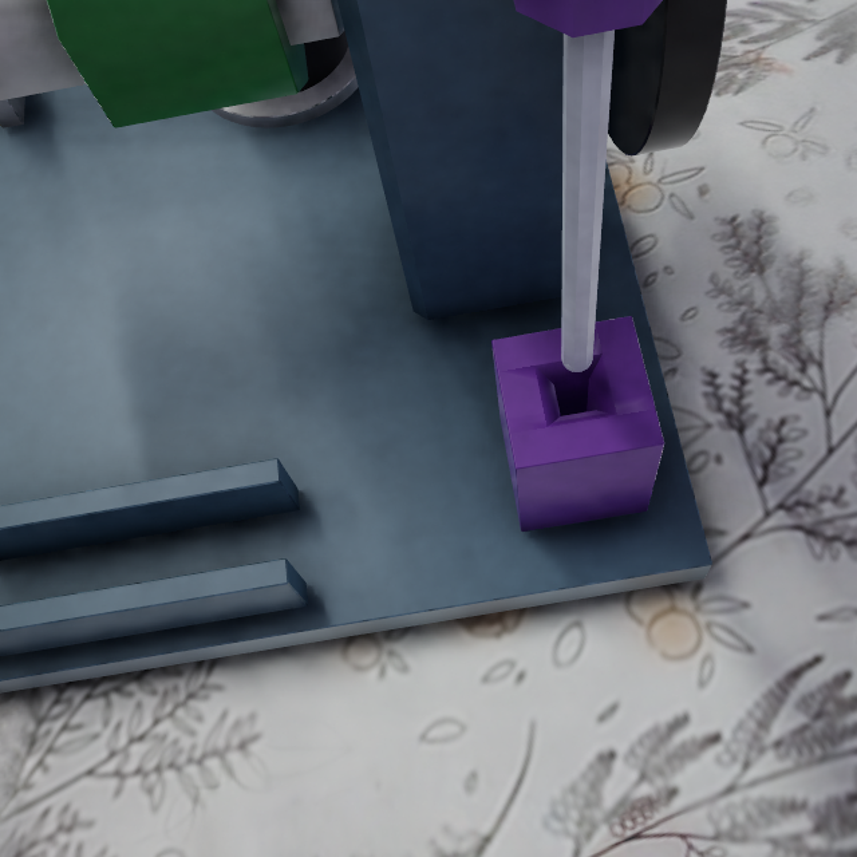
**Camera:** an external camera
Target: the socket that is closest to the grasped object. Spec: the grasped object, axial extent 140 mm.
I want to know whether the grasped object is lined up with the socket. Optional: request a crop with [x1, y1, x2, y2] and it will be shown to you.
[490, 250, 700, 460]
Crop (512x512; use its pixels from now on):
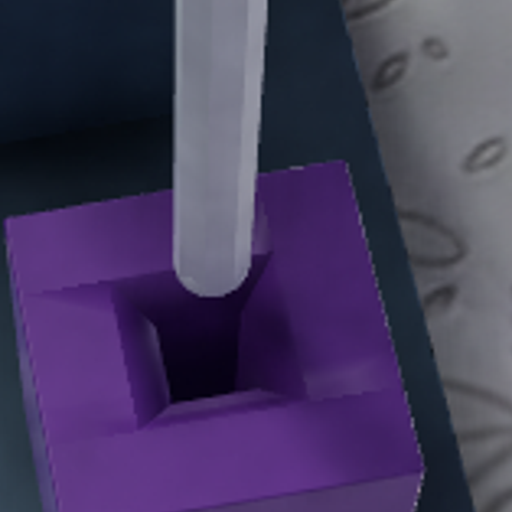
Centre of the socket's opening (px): [207, 340]
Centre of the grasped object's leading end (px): [211, 276]
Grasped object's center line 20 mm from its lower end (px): [216, 135]
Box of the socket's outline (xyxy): [117, 260, 300, 422]
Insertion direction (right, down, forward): [0.11, 0.40, 0.91]
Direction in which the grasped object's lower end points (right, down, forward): [0.12, 0.39, 0.91]
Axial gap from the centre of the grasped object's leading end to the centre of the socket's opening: 0.46 cm
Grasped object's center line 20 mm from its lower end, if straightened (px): [217, 132]
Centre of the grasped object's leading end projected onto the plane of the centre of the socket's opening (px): [209, 305]

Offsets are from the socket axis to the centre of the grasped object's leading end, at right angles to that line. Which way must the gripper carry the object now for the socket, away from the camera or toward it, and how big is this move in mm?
Toward the camera, 2.9 mm.

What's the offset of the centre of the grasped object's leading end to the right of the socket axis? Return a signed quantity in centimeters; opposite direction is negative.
0.00

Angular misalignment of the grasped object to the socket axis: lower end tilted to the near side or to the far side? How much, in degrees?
1° to the far side
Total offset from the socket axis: 0.29 cm
